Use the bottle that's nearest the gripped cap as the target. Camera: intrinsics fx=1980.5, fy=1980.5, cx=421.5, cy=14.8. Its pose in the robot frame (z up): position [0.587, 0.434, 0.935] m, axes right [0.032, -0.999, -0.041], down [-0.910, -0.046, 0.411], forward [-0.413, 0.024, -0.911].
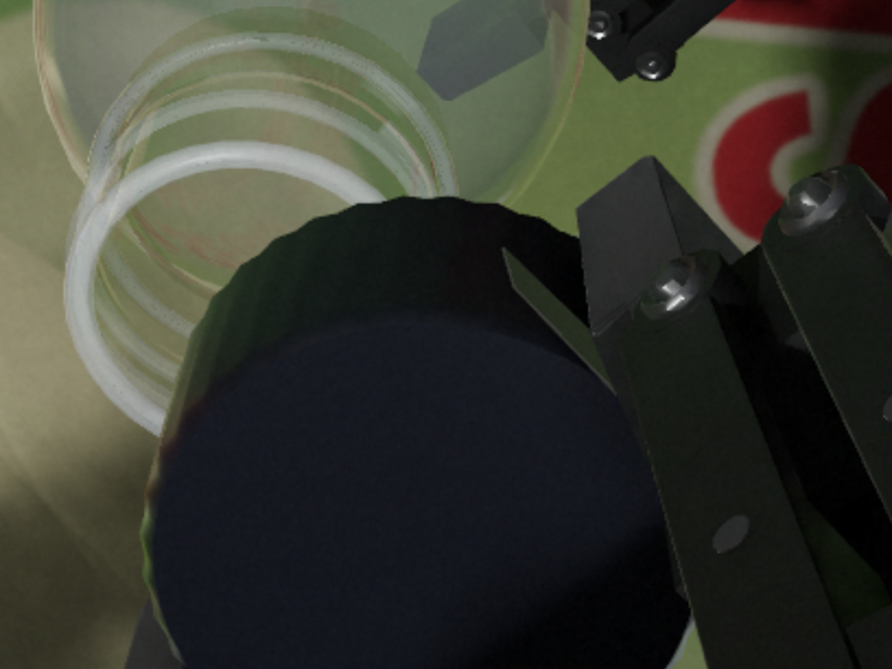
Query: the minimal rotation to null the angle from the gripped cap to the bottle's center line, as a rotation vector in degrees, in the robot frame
[-1, -4, 0]
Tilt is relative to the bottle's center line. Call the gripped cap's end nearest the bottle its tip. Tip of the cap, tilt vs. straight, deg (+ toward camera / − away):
-5°
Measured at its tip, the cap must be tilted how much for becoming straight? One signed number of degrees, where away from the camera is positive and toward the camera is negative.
-5°
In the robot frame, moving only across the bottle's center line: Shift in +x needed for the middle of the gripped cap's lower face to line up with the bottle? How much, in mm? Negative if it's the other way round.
-5
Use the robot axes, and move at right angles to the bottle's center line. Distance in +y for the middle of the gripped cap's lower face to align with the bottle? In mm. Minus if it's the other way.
17
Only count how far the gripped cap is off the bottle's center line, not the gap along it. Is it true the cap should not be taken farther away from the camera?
No
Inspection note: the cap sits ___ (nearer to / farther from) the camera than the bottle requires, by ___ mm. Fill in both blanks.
Nearer to, 7 mm
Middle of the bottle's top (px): [247, 314]
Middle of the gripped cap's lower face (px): [429, 429]
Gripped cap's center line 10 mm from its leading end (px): [427, 502]
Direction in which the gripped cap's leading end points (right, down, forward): [0.02, -0.34, 0.94]
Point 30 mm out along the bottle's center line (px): [199, 532]
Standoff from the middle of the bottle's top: 22 mm
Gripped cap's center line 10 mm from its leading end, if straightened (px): [424, 511]
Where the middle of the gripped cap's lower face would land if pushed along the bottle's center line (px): [438, 278]
